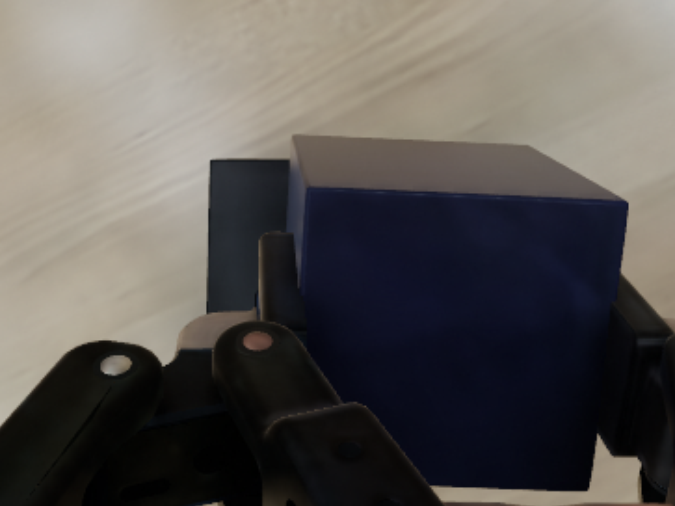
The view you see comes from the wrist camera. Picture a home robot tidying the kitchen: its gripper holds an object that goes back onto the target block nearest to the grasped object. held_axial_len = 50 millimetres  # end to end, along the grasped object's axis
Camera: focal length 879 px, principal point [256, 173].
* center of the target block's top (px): [348, 301]
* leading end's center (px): [401, 253]
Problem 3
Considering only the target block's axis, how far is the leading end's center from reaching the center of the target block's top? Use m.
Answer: Can't tell exactly when looking along the axis: about 0.000 to 0.017 m. A look from the side would help.
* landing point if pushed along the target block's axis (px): [396, 253]
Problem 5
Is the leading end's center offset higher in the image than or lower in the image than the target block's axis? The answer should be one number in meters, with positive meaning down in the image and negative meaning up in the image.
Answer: -0.011
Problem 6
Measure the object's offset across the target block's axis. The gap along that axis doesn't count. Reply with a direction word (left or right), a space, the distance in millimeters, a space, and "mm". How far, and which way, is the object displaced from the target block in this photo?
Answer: right 11 mm
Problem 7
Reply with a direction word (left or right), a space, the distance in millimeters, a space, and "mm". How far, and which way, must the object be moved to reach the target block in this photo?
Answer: left 11 mm
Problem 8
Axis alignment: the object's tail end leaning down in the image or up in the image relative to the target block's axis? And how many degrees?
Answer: down, 18°
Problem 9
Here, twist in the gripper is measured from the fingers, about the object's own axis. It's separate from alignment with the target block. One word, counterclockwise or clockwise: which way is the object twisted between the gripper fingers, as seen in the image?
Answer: clockwise
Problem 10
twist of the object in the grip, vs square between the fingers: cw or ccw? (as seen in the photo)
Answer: cw
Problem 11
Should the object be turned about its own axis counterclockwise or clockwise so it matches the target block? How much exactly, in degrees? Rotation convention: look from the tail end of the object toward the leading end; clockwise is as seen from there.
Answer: counterclockwise, 3°
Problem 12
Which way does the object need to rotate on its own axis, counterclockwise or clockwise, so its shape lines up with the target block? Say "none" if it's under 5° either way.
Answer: none
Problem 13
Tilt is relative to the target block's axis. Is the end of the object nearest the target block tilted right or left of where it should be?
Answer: left
